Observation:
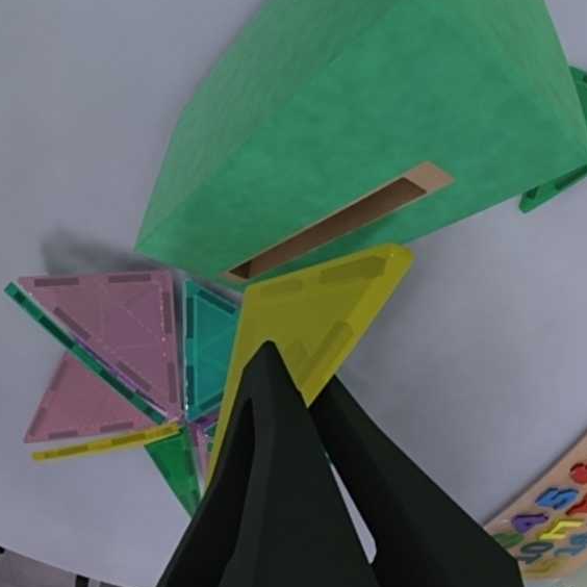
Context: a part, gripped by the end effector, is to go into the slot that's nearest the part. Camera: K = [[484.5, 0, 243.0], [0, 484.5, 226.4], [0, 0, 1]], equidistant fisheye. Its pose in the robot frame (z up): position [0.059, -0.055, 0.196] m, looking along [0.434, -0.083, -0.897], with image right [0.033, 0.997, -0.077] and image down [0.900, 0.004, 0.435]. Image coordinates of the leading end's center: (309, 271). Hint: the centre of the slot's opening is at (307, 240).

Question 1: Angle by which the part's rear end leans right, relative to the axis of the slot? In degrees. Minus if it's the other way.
-1
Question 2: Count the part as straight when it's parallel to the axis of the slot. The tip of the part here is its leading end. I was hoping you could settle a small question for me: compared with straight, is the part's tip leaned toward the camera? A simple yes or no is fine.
Yes
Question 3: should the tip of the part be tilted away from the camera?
yes
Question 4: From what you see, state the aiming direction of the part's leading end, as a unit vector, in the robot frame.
[-0.70, 0.17, -0.70]
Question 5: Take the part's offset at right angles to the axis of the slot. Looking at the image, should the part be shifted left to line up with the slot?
Yes
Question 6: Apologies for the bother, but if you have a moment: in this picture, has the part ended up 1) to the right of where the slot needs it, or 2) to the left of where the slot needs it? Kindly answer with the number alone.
1
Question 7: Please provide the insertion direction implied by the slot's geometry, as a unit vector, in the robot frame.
[-0.58, 0.15, -0.80]
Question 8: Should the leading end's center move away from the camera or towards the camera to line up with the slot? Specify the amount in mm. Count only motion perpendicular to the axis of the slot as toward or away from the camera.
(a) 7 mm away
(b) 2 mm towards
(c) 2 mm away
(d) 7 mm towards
b
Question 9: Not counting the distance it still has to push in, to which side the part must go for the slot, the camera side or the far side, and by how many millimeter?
To the camera side, 2 mm.
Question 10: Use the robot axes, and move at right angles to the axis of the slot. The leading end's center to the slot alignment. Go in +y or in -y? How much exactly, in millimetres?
-y, 2 mm
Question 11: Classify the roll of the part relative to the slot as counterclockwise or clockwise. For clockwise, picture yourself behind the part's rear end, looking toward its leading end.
counterclockwise
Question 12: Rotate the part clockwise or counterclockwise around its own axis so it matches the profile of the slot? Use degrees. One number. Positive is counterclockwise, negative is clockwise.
-5
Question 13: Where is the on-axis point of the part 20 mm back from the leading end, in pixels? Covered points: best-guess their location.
(295, 352)
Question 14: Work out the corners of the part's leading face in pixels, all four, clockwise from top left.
(245, 285), (391, 239), (414, 248), (261, 289)
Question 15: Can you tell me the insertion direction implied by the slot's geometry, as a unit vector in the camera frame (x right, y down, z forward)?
[0.19, -0.87, 0.45]
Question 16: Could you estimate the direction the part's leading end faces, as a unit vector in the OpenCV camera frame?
[0.20, -0.93, 0.31]
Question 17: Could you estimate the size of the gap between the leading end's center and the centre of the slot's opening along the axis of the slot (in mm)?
7 mm
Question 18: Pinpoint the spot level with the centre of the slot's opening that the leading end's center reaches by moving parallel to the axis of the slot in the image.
(313, 245)
